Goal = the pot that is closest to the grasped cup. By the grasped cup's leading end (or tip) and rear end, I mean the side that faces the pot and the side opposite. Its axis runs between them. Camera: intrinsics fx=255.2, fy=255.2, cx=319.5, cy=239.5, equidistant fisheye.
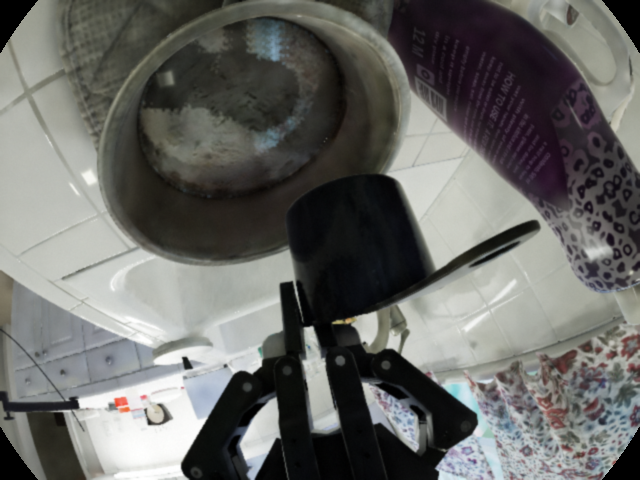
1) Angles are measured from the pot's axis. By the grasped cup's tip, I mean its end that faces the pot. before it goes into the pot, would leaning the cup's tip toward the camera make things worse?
yes

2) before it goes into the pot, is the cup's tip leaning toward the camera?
yes

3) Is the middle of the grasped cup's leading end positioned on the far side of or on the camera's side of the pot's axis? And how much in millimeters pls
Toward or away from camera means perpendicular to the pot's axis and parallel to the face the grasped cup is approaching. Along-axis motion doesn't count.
Far side, 35.3 mm

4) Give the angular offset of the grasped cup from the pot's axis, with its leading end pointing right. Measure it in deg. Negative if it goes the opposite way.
14.0

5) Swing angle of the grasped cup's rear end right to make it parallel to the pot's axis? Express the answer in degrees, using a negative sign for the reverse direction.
14.0
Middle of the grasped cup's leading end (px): [343, 204]
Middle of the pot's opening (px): [275, 173]
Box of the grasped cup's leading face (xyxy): [285, 170, 399, 228]
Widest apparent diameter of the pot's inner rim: 309 px
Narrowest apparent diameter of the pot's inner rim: 230 px
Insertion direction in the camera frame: [-0.44, -0.80, 0.41]
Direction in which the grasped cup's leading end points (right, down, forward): [-0.24, -0.93, 0.29]
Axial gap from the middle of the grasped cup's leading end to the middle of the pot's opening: 15.0 mm
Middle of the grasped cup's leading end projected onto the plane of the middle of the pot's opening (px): [331, 186]
